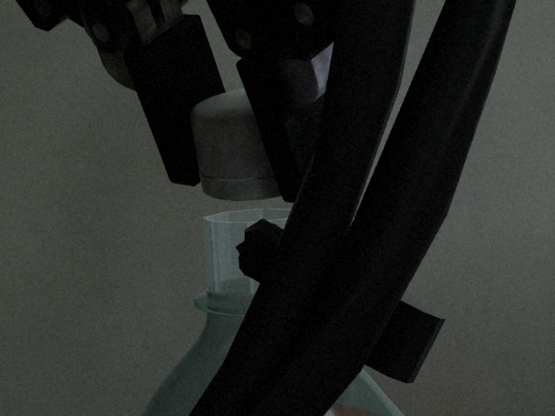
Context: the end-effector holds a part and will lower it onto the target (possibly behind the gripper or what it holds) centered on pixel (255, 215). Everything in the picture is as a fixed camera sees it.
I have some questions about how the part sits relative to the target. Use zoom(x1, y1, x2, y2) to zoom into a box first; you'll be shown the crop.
zoom(160, 50, 380, 270)
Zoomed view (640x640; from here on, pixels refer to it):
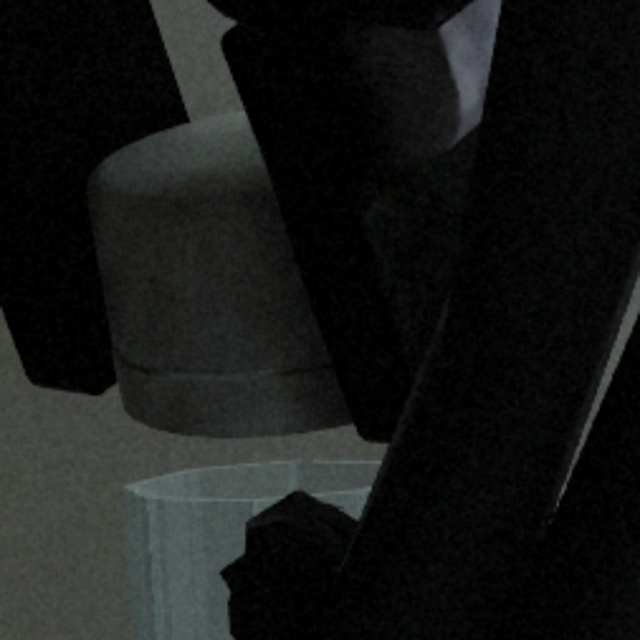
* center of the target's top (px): x=276, y=479
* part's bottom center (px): x=305, y=374
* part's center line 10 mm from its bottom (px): x=287, y=261
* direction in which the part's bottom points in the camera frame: [0.15, 0.93, 0.33]

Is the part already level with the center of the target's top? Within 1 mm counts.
no
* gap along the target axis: 8.6 mm
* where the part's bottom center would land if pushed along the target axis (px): x=311, y=476
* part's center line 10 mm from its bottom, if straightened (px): x=299, y=255

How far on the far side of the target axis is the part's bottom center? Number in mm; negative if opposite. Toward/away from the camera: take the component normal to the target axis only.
0.5

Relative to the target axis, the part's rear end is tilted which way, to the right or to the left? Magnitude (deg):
6° left

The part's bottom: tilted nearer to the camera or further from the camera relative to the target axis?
further

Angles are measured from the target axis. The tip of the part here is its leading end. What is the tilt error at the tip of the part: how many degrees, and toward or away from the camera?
12° away from the camera

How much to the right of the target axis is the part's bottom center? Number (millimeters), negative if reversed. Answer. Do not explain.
3.0
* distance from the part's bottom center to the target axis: 3.0 mm
